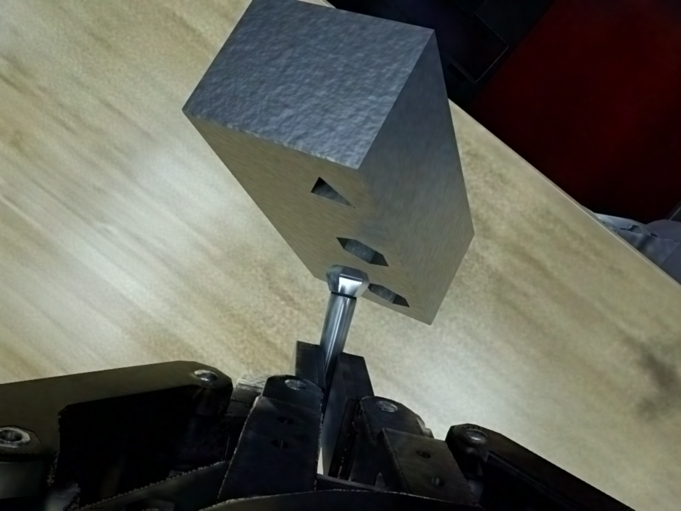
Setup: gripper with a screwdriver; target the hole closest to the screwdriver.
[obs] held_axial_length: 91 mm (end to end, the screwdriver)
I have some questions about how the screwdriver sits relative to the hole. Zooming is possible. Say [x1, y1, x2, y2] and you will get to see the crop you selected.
[260, 180, 490, 410]
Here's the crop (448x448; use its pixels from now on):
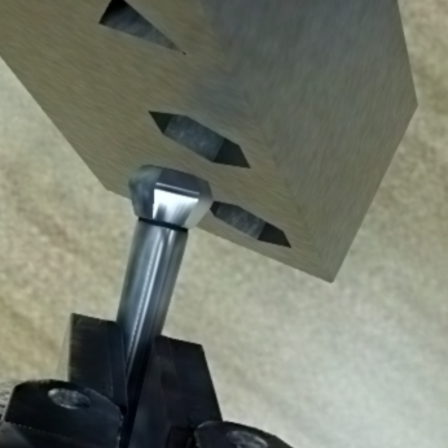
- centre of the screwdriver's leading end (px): [176, 170]
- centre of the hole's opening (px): [199, 139]
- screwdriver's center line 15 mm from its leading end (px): [150, 276]
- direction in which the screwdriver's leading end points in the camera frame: [0.23, -0.97, 0.08]
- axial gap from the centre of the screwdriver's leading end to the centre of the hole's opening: 6.9 mm
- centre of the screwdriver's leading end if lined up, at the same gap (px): [178, 181]
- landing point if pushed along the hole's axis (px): [198, 128]
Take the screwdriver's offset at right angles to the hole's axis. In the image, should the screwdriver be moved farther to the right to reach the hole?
Yes
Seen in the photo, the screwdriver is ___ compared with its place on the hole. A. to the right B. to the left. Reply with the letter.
B
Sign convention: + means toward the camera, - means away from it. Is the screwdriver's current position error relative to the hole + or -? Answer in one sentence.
The error is +.
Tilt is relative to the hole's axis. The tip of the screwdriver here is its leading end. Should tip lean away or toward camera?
away
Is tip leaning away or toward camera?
toward
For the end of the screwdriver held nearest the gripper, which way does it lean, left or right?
right
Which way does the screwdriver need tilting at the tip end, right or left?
Right
